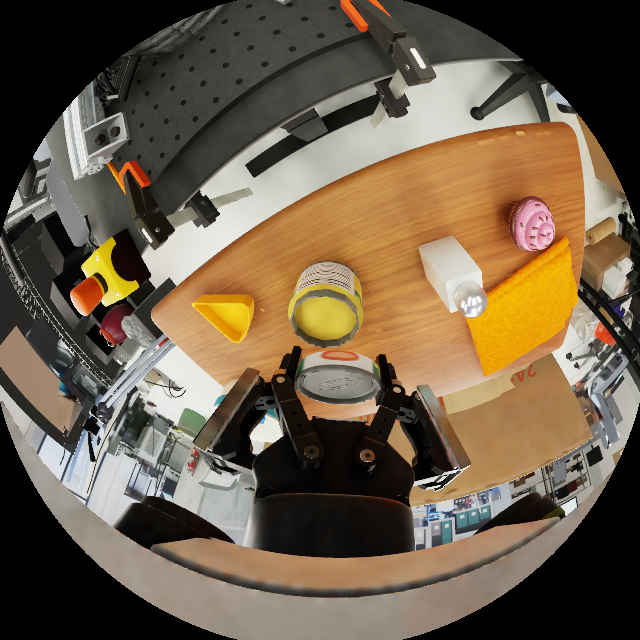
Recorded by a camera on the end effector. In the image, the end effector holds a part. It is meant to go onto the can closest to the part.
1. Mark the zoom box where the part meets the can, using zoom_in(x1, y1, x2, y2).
zoom_in(250, 290, 420, 460)
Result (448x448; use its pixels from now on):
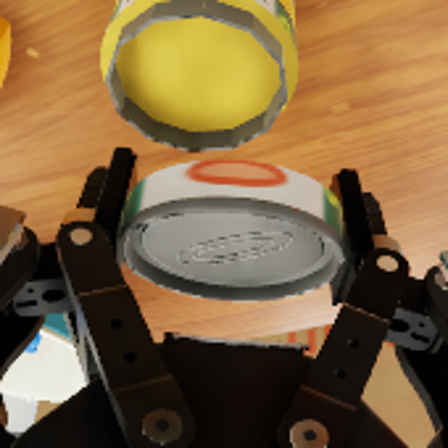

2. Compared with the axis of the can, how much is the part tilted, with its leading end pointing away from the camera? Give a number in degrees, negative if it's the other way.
-9

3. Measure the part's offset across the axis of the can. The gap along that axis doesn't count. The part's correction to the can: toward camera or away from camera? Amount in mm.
Toward camera, 20.9 mm.

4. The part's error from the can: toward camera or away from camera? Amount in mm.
Away from camera, 20.9 mm.

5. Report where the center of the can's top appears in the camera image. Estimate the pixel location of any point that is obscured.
(195, 89)

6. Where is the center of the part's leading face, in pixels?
(233, 219)

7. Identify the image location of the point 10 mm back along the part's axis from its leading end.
(231, 250)

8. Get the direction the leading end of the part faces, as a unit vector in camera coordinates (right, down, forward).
[0.11, -0.75, 0.65]

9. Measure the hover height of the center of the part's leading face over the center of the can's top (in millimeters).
31.6 mm

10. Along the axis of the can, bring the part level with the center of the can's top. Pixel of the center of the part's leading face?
(238, 141)

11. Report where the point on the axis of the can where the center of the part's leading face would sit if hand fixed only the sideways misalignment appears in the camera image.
(185, 167)

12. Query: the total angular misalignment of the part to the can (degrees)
9°
